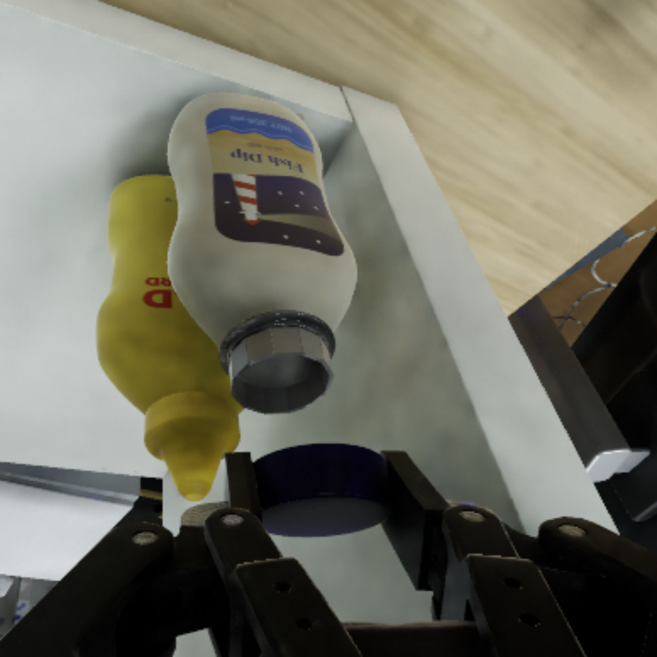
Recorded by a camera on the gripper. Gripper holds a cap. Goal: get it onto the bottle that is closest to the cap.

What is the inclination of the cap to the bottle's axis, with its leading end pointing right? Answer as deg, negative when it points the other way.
4
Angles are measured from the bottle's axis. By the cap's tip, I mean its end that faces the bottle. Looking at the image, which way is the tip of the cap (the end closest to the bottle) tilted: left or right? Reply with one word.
right
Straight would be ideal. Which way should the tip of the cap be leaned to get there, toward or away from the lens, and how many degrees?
Away from the lens, 7°
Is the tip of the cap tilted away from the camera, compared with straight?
No
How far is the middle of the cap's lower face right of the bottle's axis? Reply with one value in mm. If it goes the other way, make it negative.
5.4
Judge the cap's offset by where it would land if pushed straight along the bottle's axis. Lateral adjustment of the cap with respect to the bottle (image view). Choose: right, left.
Left
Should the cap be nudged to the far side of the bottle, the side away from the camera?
Yes
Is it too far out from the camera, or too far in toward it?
Too far in toward the camera, 2.6 mm.
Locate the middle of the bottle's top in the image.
[282, 385]
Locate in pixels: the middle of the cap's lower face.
[314, 471]
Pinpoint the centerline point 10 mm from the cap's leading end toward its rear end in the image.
[318, 504]
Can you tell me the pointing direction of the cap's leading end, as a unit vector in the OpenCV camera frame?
[-0.02, -0.86, 0.51]
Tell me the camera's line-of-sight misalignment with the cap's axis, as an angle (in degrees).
69
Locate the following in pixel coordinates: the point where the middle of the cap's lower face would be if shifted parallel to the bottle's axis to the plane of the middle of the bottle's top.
[297, 378]
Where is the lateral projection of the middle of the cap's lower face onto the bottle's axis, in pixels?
[297, 478]
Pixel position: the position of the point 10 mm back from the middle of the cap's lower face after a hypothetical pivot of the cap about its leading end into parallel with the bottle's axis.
[320, 502]
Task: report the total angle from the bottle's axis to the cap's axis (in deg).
8
